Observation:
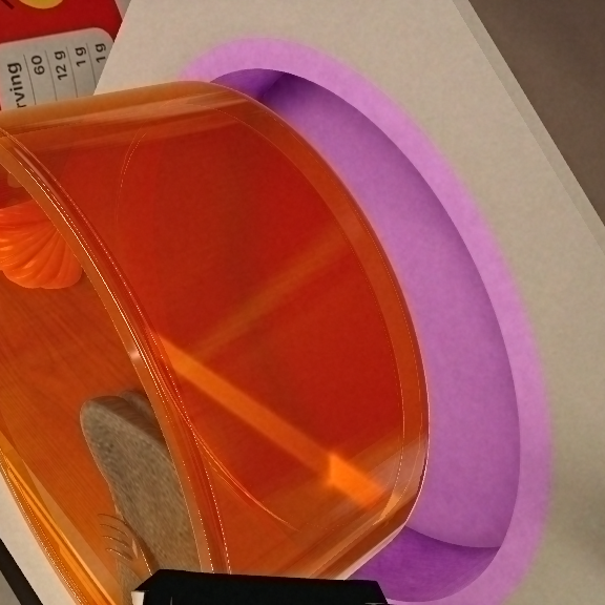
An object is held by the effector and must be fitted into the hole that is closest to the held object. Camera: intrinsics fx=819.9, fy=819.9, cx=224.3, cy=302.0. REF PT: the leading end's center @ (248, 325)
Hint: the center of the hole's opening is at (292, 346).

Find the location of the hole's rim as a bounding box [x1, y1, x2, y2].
[153, 70, 518, 601]

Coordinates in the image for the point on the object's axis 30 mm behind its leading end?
(90, 396)

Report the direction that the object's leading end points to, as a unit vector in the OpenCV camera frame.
[0.80, -0.34, 0.49]

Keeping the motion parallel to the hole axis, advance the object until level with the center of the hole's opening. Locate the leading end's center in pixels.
(255, 321)

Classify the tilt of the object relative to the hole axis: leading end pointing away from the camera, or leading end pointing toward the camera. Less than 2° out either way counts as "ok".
ok

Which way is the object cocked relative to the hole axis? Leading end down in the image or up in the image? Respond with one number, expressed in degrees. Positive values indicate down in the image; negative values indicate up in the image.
-2

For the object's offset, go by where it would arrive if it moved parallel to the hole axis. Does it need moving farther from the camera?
No.

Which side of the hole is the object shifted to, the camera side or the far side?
The far side, 7.7 mm.
